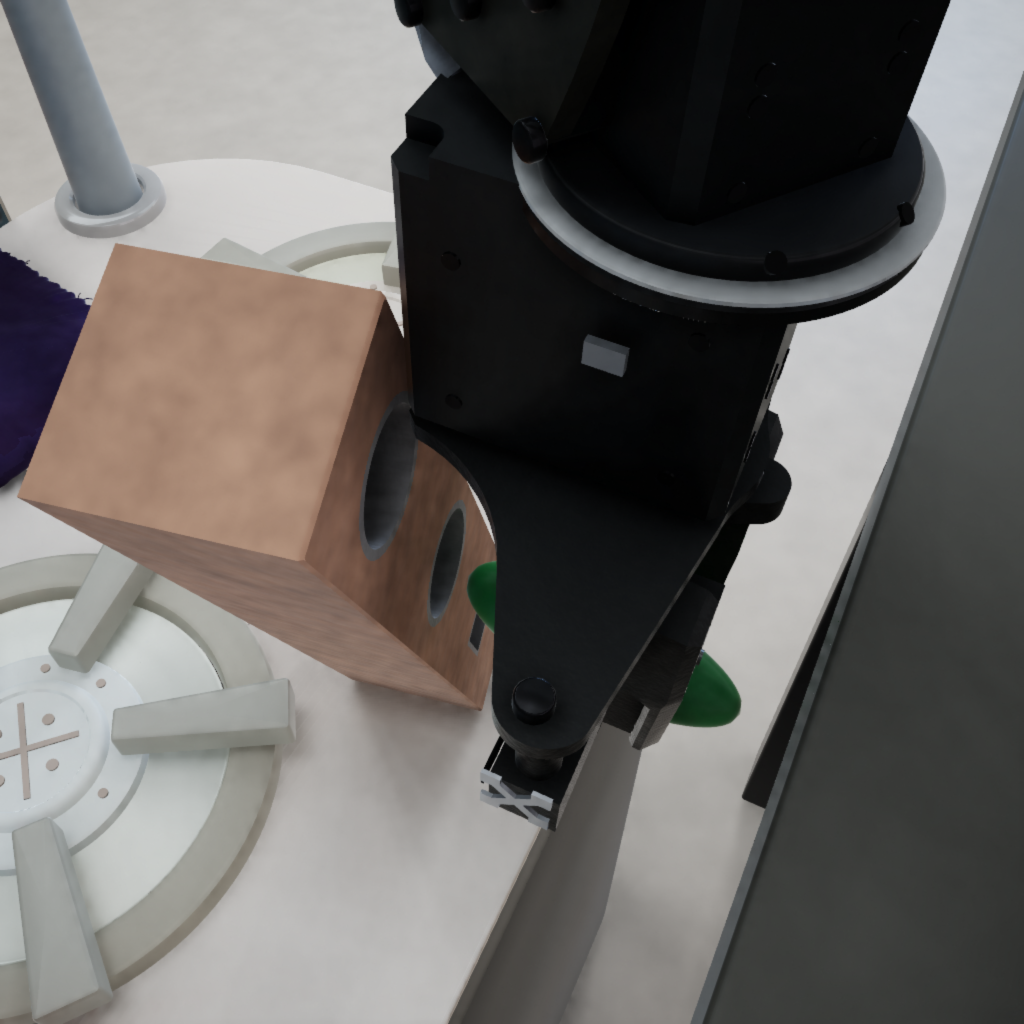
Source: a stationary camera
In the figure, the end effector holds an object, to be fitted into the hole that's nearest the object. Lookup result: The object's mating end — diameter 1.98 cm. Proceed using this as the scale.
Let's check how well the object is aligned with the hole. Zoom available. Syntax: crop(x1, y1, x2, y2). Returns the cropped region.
crop(360, 290, 880, 810)
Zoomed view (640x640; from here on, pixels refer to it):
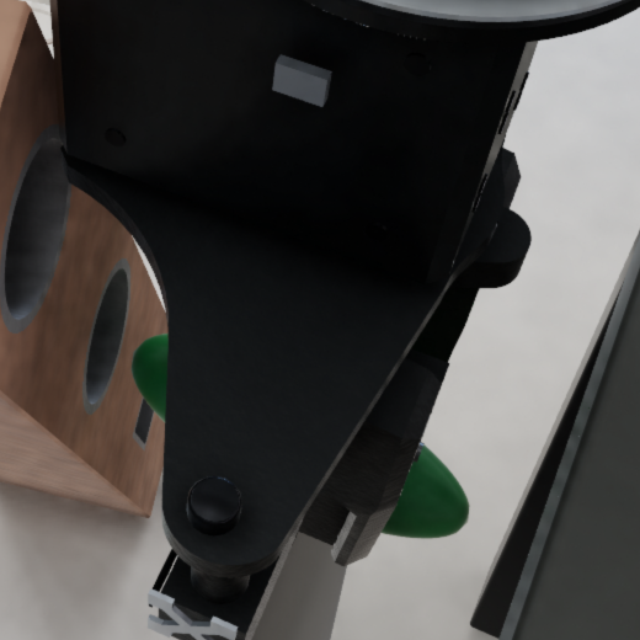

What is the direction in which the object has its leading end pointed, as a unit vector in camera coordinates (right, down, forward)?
[-0.89, -0.45, 0.10]

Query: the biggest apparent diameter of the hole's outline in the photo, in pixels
138

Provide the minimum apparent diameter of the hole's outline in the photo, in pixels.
29

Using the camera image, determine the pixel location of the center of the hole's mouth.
[107, 336]

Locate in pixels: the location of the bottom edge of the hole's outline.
[92, 404]

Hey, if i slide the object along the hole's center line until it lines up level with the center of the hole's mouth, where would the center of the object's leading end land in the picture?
[106, 345]

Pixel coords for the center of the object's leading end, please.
[133, 351]

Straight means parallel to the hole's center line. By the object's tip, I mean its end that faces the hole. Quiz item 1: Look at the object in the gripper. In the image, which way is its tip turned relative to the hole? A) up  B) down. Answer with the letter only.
A

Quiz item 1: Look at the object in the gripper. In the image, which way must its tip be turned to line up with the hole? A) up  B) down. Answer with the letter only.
B

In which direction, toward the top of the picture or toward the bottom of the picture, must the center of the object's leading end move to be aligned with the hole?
Up

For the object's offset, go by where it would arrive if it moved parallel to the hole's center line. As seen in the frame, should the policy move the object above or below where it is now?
Above

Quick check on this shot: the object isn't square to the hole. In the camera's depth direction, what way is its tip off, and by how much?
Toward the camera, 4°

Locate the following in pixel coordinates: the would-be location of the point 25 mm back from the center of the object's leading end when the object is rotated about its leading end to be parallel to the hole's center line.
[288, 386]

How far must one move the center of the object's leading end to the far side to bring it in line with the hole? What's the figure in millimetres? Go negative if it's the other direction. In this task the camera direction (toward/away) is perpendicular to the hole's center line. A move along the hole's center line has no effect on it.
-1

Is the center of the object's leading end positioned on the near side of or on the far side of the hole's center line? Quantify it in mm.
1 mm to the far side
